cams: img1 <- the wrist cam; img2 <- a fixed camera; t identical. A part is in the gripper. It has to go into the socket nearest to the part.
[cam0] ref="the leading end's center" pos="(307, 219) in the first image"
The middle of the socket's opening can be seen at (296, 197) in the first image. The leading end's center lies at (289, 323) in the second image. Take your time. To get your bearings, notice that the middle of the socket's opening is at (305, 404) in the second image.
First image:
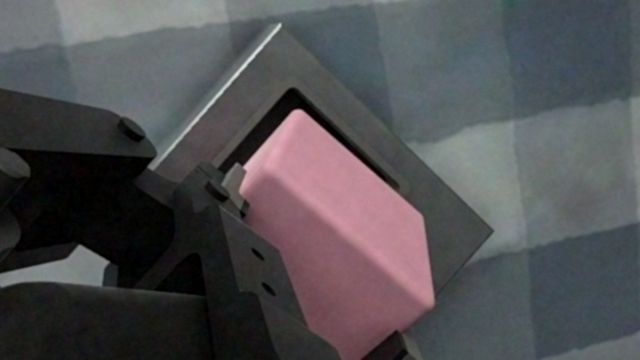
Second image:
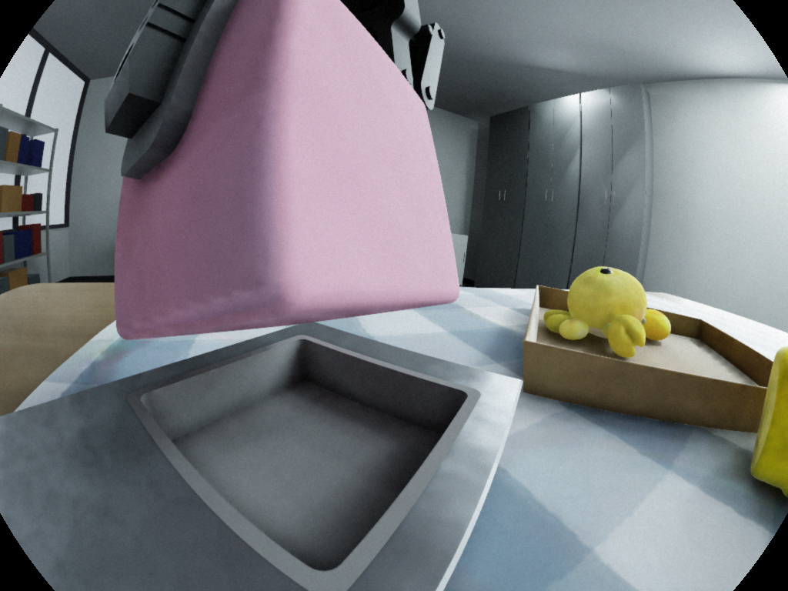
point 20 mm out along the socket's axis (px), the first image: (310, 213)
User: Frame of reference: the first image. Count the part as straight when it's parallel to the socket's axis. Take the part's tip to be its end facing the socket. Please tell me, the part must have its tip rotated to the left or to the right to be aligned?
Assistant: To the left.
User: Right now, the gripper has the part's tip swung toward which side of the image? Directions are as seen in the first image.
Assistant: Right
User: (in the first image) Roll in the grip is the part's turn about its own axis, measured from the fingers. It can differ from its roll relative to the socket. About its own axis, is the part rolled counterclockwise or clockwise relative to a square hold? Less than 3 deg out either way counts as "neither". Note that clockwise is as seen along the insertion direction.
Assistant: neither
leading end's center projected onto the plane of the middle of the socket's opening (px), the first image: (296, 205)
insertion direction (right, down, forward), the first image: [-0.23, -0.21, 0.95]
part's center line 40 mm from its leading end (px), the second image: (279, 125)
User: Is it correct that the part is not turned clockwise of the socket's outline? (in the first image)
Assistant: Yes
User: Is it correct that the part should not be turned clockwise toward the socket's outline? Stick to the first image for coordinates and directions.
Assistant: No
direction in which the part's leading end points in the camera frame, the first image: [0.10, -0.35, 0.93]
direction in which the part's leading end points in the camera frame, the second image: [0.13, 0.99, -0.07]
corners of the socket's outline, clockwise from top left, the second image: (137, 395), (302, 337), (470, 392), (327, 578)
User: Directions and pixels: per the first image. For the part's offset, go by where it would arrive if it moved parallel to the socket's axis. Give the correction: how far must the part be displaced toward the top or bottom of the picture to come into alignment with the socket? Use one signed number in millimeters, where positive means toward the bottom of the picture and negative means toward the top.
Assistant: -3 mm
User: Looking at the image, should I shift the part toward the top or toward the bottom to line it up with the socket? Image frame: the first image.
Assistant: Shift it toward the top of the image.
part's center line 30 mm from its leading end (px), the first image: (293, 267)
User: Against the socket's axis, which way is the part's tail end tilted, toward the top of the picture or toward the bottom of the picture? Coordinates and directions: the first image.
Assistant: down
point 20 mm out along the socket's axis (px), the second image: (304, 304)
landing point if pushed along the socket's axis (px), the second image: (291, 404)
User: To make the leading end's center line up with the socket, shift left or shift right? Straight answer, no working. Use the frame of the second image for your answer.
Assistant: right
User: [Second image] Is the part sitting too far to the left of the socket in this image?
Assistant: Yes
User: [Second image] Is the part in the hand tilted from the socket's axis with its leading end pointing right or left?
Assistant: right
